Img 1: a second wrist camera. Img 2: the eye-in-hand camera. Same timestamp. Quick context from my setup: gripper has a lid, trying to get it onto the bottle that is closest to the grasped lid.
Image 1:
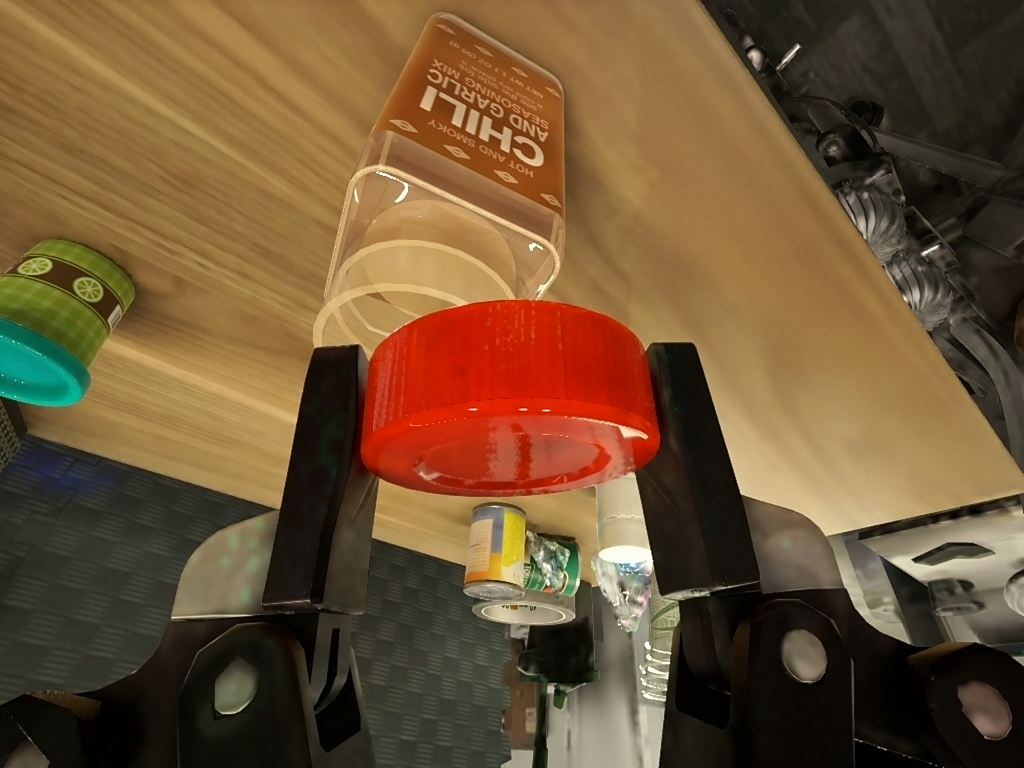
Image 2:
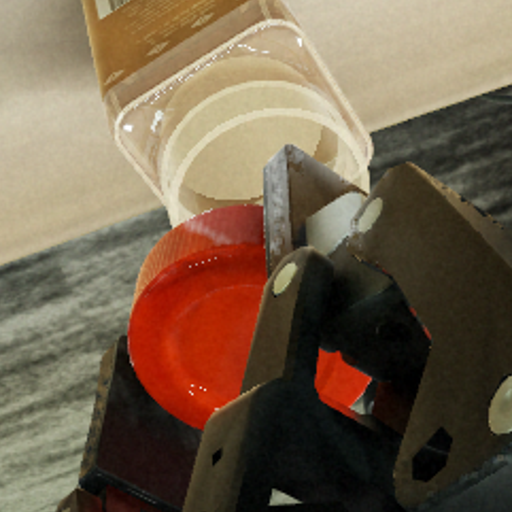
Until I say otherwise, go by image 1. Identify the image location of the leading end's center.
(508, 378)
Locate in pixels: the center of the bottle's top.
(417, 362)
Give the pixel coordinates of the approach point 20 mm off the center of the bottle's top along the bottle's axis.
(394, 459)
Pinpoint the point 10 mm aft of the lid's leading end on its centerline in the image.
(511, 437)
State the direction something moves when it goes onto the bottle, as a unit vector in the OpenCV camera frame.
[0.06, -0.79, 0.61]
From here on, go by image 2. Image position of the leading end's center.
(255, 304)
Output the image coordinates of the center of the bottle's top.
(271, 198)
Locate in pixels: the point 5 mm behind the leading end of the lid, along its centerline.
(254, 320)
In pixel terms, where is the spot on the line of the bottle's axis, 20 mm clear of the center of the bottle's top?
(297, 261)
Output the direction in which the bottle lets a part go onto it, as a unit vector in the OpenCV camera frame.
[-0.18, -0.58, 0.79]
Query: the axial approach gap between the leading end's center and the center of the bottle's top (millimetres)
7.6 mm
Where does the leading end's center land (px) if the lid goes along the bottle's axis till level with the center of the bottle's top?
(247, 280)
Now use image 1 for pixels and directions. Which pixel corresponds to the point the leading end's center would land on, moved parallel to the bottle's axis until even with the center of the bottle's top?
(511, 343)
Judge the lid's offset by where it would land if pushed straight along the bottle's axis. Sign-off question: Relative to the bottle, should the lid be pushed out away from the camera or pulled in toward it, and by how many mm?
Out away from the camera, 9.2 mm
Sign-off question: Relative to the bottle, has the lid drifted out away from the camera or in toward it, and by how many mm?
In toward the camera, 9.2 mm
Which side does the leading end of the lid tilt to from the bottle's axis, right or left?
Left
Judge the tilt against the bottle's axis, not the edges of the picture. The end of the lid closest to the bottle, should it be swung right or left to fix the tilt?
It should be swung right.
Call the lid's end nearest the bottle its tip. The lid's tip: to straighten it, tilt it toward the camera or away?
Away, by 11°.
